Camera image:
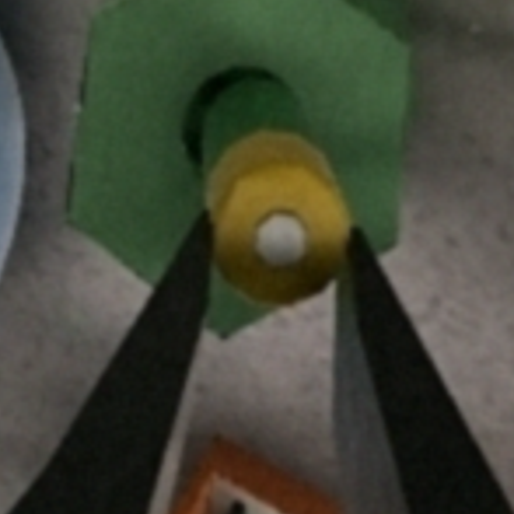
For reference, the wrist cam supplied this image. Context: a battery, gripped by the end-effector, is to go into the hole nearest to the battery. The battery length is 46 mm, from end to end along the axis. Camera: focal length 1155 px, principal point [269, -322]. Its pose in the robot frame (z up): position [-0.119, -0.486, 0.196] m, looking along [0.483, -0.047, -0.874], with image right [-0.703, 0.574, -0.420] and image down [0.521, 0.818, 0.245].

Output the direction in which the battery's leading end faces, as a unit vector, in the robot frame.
[0.59, 0.01, -0.80]

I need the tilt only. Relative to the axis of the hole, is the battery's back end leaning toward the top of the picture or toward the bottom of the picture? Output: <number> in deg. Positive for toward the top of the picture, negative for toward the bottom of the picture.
-6

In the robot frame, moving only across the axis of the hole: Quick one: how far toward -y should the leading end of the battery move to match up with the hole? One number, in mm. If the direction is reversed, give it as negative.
0.4

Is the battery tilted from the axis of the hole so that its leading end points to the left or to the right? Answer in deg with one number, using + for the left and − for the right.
-3

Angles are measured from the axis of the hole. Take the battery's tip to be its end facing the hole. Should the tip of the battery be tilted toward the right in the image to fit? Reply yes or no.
no

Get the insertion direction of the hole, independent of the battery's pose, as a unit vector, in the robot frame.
[0.67, 0.06, -0.74]

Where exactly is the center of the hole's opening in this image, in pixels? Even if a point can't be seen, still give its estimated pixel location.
[243, 131]

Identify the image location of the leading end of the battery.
[256, 132]

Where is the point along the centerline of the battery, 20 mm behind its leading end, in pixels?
[265, 171]

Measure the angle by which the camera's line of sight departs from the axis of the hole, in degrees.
11

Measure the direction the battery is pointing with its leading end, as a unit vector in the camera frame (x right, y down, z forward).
[-0.07, 0.12, 0.99]

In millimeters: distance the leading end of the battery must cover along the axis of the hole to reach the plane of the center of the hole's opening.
Hard to tell when looking along the axis: roughly 0 to 16 mm. A side view would help.

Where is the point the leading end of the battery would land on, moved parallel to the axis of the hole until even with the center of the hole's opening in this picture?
[252, 127]

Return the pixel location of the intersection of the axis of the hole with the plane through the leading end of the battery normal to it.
[247, 136]

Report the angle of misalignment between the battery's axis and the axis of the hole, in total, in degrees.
7
